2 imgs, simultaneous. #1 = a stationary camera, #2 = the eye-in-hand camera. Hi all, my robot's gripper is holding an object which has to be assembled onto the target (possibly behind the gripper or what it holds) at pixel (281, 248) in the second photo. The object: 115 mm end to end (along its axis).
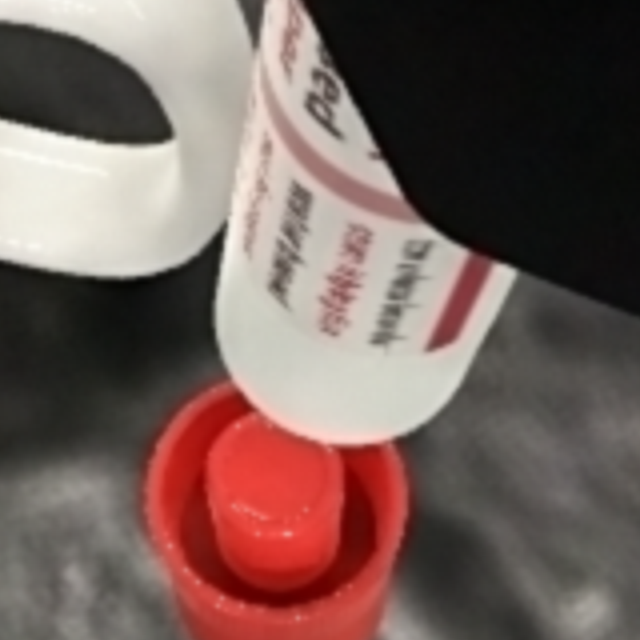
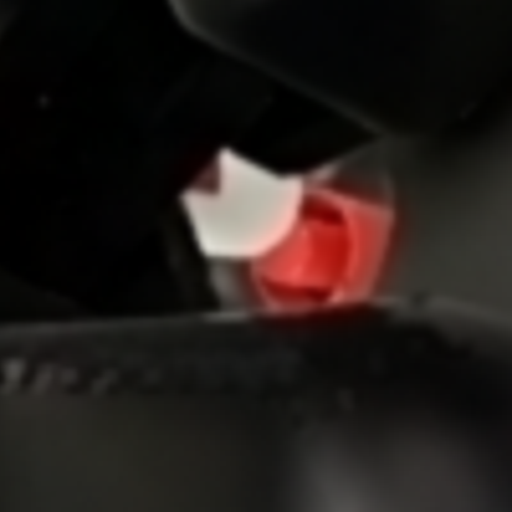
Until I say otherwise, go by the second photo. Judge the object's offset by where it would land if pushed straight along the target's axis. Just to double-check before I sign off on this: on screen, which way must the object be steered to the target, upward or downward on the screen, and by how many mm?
Downward, 6.4 mm
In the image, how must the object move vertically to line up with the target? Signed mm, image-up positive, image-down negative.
-6.4 mm
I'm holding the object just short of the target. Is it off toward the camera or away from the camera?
It's off toward the camera.
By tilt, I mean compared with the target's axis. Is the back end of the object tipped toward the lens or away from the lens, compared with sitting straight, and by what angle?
Toward the lens, 6°
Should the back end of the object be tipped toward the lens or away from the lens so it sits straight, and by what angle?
Away from the lens, 6°
